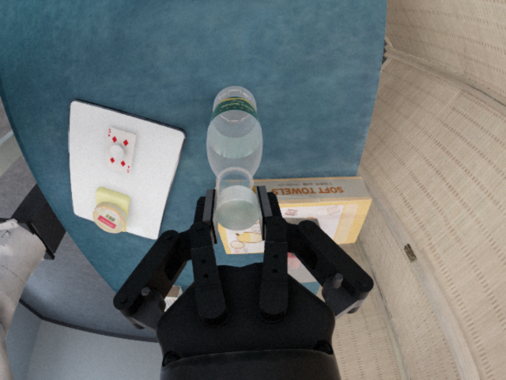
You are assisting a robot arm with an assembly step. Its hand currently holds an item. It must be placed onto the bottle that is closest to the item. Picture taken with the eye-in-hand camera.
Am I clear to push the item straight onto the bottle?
No. Shift the item 1.6 mm left and 1.8 mm closer to the camera. Then push it straight on.
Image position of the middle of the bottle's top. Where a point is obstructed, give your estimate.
(235, 197)
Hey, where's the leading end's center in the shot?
(237, 201)
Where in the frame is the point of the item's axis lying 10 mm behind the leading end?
(237, 210)
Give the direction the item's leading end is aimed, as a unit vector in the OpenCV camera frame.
[-0.07, -0.61, 0.79]
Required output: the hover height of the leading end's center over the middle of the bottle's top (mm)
2.9
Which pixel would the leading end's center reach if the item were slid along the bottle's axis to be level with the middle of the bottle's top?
(237, 198)
